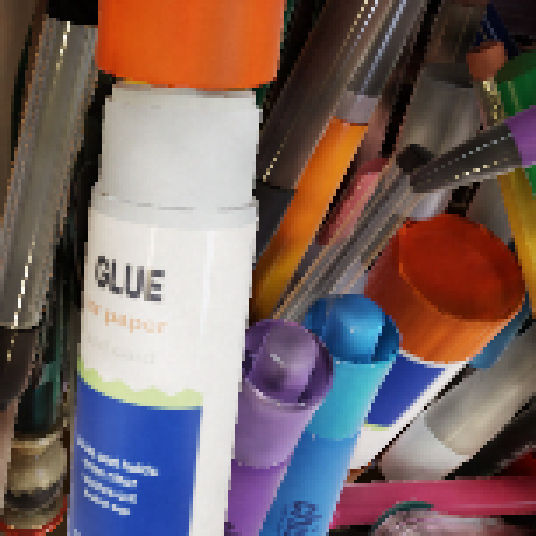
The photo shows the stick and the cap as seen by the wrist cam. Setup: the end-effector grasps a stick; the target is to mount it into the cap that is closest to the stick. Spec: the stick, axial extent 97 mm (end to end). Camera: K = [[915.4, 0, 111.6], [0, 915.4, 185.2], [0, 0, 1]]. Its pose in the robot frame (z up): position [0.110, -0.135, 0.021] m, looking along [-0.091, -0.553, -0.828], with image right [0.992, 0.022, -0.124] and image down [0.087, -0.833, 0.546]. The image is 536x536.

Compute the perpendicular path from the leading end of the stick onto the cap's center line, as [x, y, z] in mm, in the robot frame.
[0.0, 0.4, 1.5]

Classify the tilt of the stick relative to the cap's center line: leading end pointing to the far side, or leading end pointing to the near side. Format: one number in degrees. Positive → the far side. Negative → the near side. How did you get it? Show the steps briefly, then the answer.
Leading end at x=184, y=83
50 mm back along its center line: x=160, y=389
If it were straight, that would be at x=160, y=371
The difference has a component of 20.3 px to the near side
At about 2.98 px/mm, that's 20.3 / 2.98 = 6.8 mm
Its back end leans asin(6.8 / 50) = 8° that way, so its leading end points to the far side
=> 8

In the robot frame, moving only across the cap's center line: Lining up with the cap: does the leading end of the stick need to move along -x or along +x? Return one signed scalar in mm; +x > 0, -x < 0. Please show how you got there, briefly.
Move right ≈ 0.0 mm, along [1.00, -0.01, -0.02]
Move to the far side ≈ -1.5 mm, along [-0.02, -0.28, -0.96]
x: 0.0 × 1.0 + -1.5 × -0.02 = 0.0 mm
=> 0.0

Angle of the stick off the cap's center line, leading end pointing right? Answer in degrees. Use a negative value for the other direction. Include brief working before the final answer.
Leading end at x=184, y=83
50 mm back along its center line: x=160, y=389
If it were straight, that would be at x=160, y=371
The difference has a component of 1.2 px right
At about 5.99 px/mm, that's 1.2 / 5.99 = 0.2 mm
Its back end leans asin(0.2 / 50) = 0° that way
=> 0

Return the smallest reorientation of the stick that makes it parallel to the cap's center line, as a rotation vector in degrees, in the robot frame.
[8, 0, 0]

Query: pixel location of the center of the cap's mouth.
x=185, y=70

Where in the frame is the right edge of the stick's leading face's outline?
x=256, y=88

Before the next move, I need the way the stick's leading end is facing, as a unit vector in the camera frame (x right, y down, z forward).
[0.06, -0.98, -0.17]

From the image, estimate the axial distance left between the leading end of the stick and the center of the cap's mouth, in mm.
2.4 mm

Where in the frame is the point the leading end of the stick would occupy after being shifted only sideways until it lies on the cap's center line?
x=183, y=85

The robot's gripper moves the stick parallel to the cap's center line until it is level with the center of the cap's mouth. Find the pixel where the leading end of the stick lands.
x=185, y=68
